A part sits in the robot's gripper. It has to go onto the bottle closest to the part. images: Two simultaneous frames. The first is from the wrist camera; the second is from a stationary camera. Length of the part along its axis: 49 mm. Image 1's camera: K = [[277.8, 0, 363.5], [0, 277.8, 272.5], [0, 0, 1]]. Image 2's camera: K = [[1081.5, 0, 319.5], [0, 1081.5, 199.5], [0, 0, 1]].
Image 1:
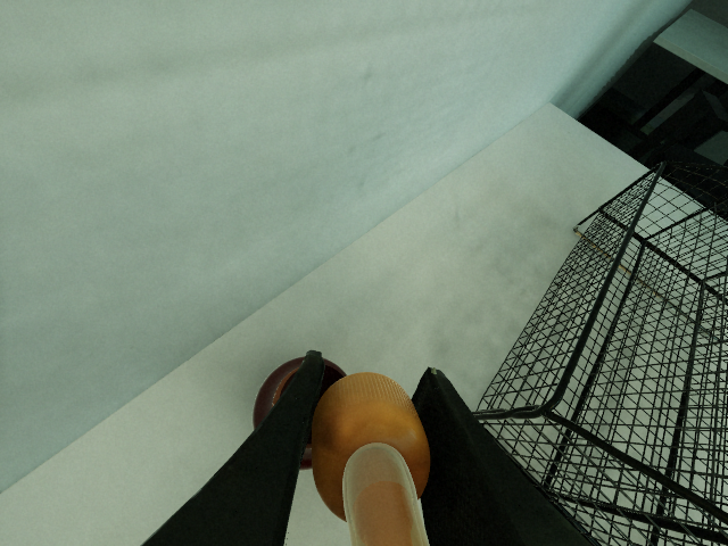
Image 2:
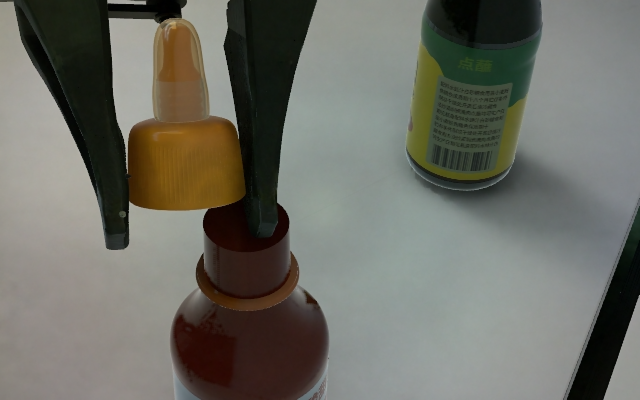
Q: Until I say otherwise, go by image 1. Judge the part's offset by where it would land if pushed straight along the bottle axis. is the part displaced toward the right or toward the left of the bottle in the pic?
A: toward the right
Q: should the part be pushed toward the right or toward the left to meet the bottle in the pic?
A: toward the left
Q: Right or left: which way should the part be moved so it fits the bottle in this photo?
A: left
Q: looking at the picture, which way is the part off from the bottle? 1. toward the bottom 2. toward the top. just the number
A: 1
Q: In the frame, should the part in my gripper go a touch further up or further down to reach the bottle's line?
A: up
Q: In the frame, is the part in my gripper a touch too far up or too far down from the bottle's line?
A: down
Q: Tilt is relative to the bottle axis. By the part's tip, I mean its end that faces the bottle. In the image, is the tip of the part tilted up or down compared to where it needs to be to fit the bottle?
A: up
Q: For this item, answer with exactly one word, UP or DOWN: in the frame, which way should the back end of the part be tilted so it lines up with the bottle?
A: UP
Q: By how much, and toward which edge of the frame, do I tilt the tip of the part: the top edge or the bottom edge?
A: 27° toward the bottom edge
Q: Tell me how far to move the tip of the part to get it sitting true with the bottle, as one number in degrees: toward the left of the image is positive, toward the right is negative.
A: 5°
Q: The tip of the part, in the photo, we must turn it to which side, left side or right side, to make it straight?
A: left
